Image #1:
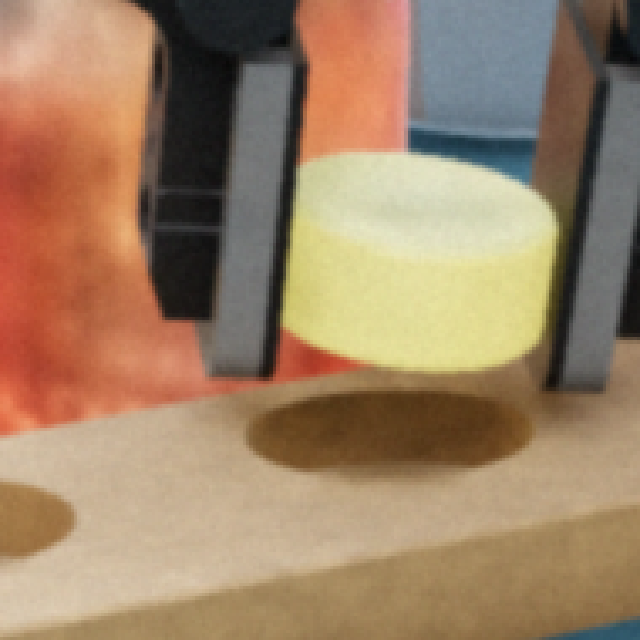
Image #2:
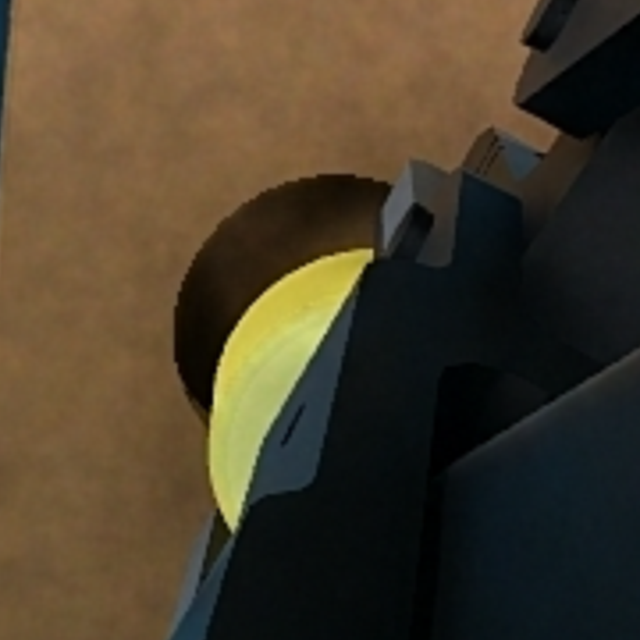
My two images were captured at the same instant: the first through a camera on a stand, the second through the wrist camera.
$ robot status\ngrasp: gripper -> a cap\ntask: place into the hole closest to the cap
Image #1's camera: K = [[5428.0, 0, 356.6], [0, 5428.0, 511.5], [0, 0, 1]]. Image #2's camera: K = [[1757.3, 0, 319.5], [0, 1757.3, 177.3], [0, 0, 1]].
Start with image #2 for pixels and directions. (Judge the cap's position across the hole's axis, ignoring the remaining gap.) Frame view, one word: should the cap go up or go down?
up
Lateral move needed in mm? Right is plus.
-2.0 mm
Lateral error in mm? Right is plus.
2.0 mm
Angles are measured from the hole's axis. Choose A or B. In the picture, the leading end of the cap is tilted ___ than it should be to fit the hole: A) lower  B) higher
B
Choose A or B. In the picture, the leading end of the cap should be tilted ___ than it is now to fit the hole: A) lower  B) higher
A
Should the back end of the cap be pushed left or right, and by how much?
Right, 9°
